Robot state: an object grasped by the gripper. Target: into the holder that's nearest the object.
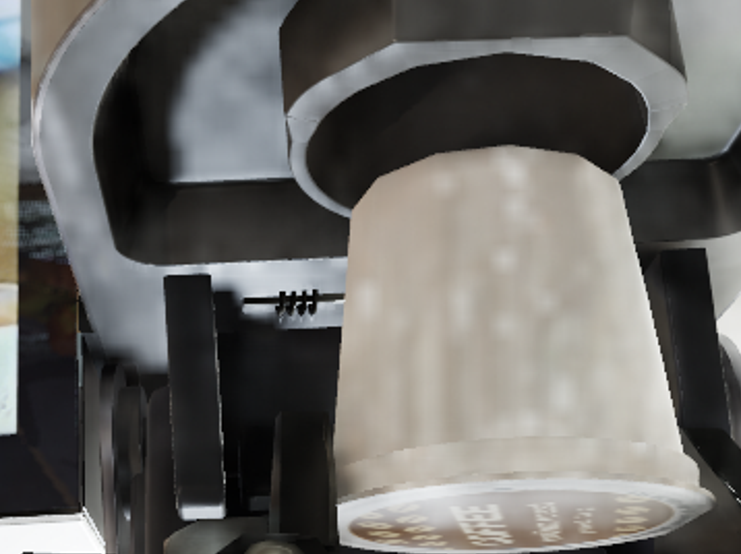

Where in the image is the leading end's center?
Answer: [485, 205]
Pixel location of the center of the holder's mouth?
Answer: [474, 146]
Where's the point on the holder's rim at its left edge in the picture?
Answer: [310, 173]
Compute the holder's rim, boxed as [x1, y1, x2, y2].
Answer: [307, 50, 645, 222]
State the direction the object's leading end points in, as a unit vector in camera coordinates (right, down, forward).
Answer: [-0.02, -0.95, 0.30]
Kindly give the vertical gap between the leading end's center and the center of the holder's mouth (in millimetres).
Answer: 6.9 mm
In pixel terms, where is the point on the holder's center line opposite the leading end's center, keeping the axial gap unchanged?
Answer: [480, 191]
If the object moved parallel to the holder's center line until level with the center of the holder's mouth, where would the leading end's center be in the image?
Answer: [479, 161]
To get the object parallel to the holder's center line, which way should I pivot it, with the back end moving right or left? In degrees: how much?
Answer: right, 3 deg
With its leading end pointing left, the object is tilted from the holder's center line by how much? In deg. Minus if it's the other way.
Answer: -3
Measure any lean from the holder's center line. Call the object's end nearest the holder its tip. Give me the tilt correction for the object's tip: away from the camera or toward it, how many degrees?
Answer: Away from the camera, 2°
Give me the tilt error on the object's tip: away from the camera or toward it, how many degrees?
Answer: Toward the camera, 2°
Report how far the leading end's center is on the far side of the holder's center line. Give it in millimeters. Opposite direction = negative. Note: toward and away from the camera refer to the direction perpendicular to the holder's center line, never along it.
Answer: 4.4
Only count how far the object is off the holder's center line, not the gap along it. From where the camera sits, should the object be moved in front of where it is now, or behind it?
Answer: in front
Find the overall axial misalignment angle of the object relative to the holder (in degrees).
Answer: 4 deg
